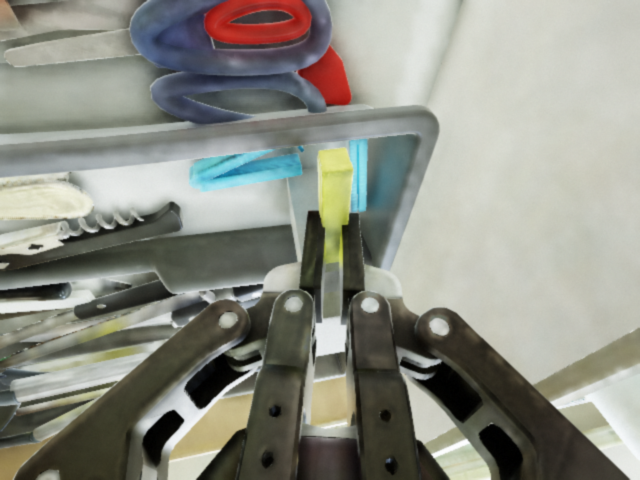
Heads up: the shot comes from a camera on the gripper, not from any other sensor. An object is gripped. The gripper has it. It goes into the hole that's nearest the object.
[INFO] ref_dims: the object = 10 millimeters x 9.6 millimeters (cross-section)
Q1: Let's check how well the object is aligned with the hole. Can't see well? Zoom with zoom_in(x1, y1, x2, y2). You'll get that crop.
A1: zoom_in(270, 180, 410, 320)
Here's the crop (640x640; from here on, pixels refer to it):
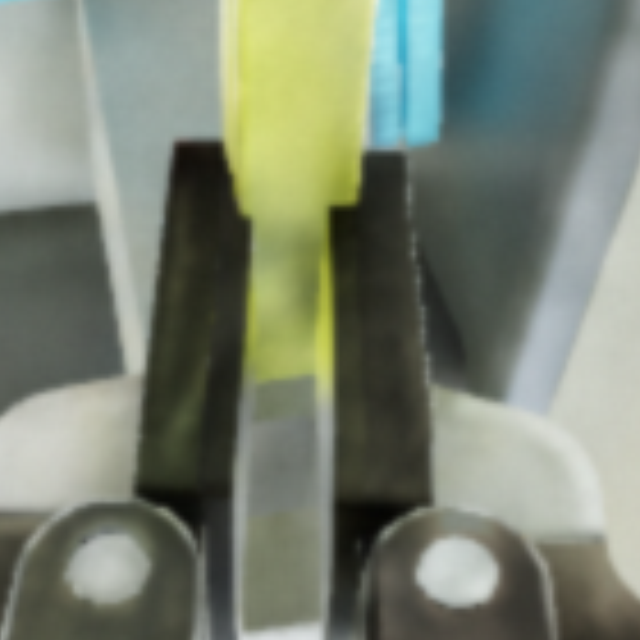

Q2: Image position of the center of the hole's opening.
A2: x=273, y=465

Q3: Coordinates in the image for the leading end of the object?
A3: x=282, y=340

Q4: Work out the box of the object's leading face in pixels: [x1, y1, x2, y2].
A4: [226, 292, 340, 391]

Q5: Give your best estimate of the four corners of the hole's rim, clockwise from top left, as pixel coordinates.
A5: x=214, y=429, x=312, y=414, x=335, y=503, x=233, y=520

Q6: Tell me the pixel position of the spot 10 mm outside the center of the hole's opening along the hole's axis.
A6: x=276, y=410

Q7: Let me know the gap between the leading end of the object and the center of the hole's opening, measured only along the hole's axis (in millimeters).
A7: 11.8

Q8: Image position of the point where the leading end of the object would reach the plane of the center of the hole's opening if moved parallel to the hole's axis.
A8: x=278, y=408

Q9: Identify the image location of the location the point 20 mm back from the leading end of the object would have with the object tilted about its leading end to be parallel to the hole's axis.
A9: x=289, y=205

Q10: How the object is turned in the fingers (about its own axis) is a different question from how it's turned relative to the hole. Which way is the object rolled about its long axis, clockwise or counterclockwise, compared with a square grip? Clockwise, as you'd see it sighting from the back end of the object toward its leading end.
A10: counterclockwise

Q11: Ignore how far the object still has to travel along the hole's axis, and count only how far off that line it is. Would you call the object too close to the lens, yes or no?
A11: No

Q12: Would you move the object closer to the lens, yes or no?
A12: Yes

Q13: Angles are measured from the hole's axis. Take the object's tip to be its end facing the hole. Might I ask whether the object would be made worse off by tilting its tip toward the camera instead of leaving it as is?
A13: No

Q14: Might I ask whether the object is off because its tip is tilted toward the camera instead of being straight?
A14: No

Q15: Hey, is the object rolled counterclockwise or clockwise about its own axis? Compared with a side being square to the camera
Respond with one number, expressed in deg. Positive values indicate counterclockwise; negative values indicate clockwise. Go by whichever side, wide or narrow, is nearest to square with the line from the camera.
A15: 12

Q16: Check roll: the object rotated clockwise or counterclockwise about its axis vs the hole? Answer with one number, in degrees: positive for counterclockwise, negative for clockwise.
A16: -1
